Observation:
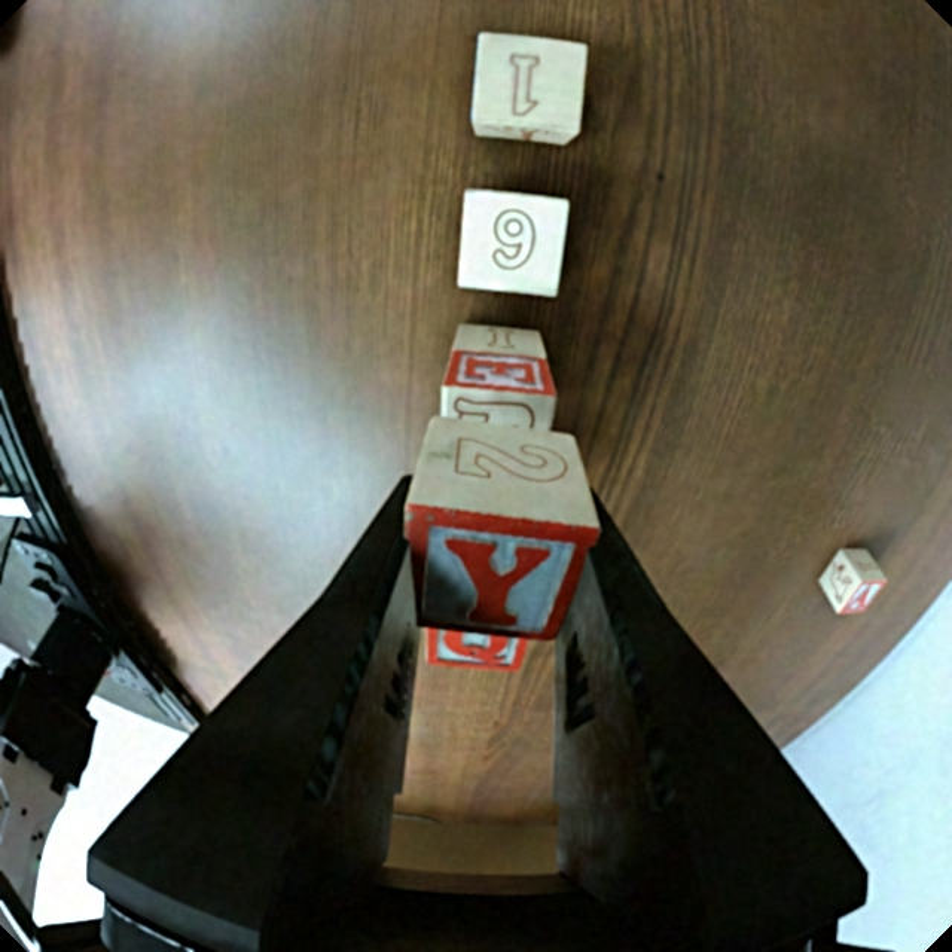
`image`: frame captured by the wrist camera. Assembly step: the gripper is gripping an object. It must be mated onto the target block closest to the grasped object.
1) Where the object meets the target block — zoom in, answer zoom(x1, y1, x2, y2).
zoom(350, 310, 680, 640)
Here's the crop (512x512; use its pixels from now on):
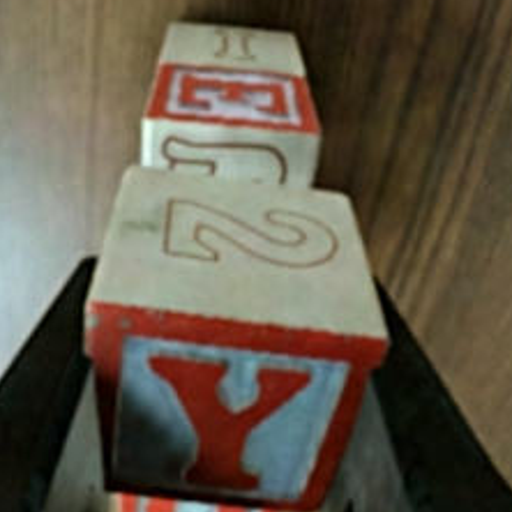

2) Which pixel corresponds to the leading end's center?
[223, 270]

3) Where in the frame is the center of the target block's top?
[224, 204]

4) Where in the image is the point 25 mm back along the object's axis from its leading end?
[220, 394]

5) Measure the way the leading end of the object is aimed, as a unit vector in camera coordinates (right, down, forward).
[0.04, -0.55, 0.84]

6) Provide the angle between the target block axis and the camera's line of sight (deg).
30°

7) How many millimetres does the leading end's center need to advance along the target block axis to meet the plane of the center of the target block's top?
24.1 mm

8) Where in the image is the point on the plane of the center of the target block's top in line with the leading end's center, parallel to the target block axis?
[224, 188]

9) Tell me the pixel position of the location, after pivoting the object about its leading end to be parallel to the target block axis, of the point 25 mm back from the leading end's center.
[219, 398]

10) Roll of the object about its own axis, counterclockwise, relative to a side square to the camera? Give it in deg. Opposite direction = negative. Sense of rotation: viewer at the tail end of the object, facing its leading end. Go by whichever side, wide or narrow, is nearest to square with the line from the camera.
-8

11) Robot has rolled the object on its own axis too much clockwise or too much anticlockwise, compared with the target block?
clockwise

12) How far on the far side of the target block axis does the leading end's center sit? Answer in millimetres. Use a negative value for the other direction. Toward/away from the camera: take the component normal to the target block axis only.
-3.2
